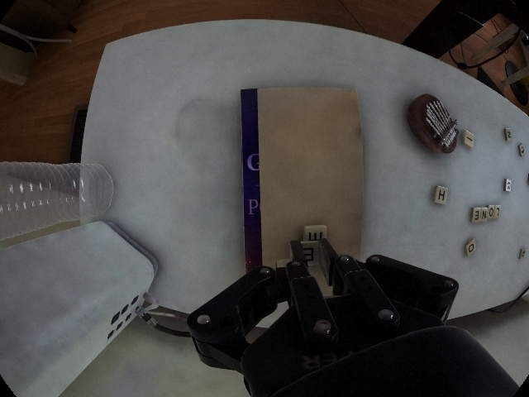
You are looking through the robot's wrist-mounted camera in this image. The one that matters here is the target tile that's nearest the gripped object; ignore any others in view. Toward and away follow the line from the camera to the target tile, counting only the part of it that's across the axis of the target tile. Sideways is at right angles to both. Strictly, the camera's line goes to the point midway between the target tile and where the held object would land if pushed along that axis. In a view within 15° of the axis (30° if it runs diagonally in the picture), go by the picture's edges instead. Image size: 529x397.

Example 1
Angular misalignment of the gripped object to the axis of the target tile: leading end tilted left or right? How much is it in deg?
Hard to tell from this view: somewhere between 7 degrees left and 26 degrees right. I'd look again from closer, or from another side.
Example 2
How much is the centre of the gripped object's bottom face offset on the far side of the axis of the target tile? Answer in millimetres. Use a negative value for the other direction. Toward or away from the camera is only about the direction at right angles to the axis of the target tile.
5.7
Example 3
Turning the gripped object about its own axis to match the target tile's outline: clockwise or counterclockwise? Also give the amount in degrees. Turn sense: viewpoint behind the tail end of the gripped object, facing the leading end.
0 degrees
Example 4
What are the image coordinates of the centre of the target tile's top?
x=315, y=237
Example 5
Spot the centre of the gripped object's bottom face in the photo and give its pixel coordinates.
x=307, y=252
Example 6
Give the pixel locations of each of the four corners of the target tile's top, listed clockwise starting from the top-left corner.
x=303, y=226, x=326, y=225, x=326, y=247, x=303, y=248
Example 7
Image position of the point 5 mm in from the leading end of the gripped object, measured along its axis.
x=308, y=254
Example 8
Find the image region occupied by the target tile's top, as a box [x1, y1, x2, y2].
[303, 225, 326, 248]
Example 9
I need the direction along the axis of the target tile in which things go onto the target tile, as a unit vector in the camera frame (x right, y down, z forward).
[0.07, -0.09, 0.99]
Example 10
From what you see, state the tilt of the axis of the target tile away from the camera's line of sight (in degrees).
18
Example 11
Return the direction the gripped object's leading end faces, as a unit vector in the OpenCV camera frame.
[0.01, -0.08, 1.00]
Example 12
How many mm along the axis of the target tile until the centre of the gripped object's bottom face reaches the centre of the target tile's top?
Unclear at this size: about 0 to 15 mm. A closer look would help.
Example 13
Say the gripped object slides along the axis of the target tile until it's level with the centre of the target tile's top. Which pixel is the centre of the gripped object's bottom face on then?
x=306, y=248
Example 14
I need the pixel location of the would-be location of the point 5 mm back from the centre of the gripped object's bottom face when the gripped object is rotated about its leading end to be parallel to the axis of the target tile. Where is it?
x=308, y=254
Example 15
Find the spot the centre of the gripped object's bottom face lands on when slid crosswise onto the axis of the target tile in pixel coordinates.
x=317, y=240
